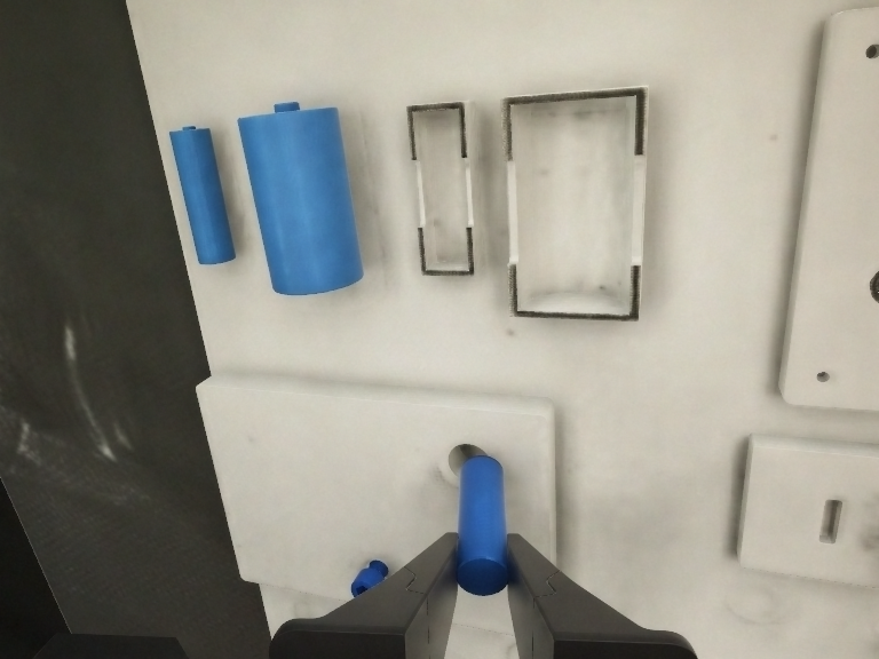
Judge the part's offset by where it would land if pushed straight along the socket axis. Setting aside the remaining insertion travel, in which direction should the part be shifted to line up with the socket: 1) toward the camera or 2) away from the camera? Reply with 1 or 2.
2
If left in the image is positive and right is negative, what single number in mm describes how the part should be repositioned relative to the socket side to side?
+5.4 mm
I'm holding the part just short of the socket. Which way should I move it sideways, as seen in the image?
Left.
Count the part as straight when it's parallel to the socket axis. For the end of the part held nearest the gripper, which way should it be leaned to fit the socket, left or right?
left
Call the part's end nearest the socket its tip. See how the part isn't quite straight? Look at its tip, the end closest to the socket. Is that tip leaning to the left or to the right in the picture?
Left
